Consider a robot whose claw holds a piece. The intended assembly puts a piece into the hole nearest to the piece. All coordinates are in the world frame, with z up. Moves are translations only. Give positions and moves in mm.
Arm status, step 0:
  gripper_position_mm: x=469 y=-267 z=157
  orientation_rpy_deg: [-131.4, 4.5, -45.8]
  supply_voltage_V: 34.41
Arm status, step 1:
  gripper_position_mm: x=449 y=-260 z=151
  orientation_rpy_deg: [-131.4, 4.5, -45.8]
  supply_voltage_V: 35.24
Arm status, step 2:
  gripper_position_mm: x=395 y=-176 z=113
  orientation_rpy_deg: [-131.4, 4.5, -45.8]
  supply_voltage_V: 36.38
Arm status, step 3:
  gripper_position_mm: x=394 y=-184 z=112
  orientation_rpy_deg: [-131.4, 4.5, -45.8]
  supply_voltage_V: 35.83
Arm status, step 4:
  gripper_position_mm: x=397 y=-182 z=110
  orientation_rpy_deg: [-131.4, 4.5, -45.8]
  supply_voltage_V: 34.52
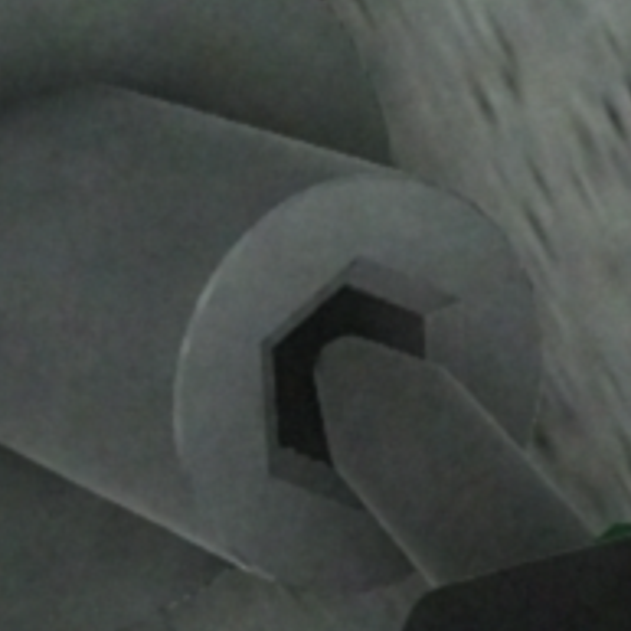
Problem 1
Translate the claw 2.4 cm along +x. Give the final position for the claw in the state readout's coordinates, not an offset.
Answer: x=421 y=-182 z=110

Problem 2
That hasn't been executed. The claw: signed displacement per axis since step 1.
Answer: x=-52 y=78 z=-41

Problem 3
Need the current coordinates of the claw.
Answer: x=397 y=-182 z=110
